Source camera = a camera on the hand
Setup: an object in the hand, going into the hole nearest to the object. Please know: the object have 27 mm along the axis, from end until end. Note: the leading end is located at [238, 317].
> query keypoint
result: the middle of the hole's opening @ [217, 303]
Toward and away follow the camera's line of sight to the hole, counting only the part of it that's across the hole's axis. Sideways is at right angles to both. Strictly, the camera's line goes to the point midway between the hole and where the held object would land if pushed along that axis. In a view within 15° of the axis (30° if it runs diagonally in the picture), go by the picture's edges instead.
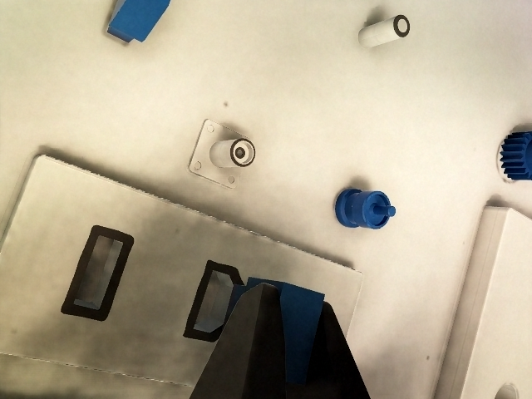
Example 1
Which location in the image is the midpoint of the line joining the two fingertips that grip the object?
[278, 296]
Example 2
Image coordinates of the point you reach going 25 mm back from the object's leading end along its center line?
[290, 332]
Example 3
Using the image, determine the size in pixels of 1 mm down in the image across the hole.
3.4
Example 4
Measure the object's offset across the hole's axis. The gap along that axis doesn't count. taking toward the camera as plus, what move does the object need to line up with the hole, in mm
-3.1 mm
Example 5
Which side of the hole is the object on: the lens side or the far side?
the lens side
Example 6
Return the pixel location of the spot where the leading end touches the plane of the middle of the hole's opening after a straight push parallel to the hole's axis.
[207, 301]
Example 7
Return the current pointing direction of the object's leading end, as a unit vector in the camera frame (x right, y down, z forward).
[-0.51, 0.06, 0.86]
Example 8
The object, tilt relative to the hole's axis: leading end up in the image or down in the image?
Down
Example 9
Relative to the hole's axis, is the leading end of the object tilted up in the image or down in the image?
Down
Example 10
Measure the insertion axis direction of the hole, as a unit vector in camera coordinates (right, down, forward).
[-0.51, -0.04, 0.86]
